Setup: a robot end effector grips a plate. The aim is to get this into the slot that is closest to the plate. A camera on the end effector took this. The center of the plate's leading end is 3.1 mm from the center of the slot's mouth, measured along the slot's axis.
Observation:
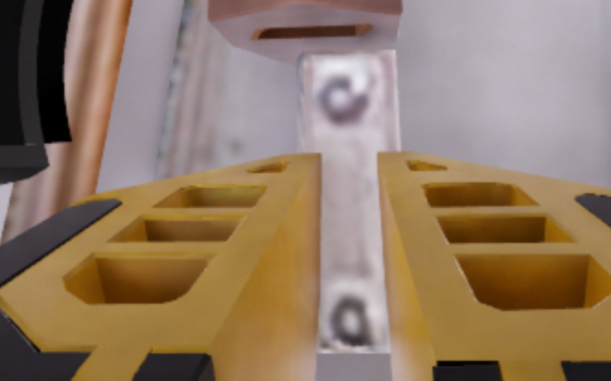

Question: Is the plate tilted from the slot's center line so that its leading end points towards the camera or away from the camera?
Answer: Towards
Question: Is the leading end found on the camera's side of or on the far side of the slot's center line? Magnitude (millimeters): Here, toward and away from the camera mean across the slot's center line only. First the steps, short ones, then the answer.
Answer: Leading end at (344, 50), slot at (309, 32)
Gap along the axis ≈ 3.1 mm
Pushed straight in, it lands at (343, 32)
Its miss has a component of 0.4 px away from the camera
Scale that way ≈ 1.45 px/mm
Offset = 0.4 / 1.45 = 0.3 mm
So: 0.3 mm to the far side
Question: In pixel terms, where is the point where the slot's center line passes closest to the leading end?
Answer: (309, 50)
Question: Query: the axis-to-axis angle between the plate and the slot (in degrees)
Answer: 6
